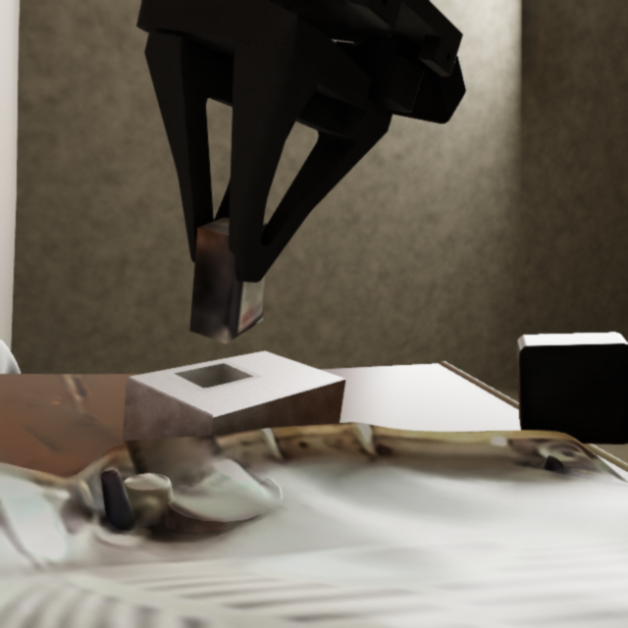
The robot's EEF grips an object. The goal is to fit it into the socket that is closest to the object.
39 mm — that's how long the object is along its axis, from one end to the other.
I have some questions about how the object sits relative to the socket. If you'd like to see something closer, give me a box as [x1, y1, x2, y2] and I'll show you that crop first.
[0, 210, 310, 520]
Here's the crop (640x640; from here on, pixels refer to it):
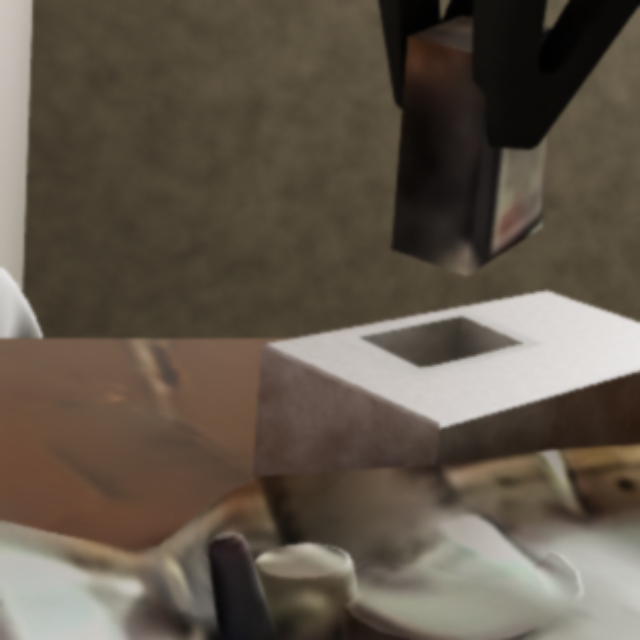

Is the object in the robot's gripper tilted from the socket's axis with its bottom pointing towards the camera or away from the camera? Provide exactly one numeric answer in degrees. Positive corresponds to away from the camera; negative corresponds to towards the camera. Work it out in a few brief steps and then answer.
If it were straight, the object would be seen about 77° from end-on
It's seen about 66° from end-on
Its tail end leans 77 - 66 = 11° towards the camera, so its bottom points away from the camera
Answer: 11

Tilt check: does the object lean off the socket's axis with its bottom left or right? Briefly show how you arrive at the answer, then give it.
Bottom at (469, 237)
20 mm back along its center line: (471, 137)
If it were straight, that would be at (480, 133)
The difference has a component of 8.4 px left
At about 5.5 px/mm, that's 8.4 / 5.5 = 1.5 mm
Its tail end leans asin(1.5 / 20) = 4° that way, so its bottom points right
Answer: right

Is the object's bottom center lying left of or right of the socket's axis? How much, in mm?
right, 3.0 mm

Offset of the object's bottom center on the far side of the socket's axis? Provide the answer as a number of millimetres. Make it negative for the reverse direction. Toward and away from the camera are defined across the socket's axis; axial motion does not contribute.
-26.2

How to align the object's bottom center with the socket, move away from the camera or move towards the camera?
away
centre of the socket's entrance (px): (443, 340)
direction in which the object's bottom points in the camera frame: [-0.07, 0.92, 0.39]
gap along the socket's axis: 28.9 mm
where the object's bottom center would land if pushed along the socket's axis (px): (454, 383)
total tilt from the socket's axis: 12°
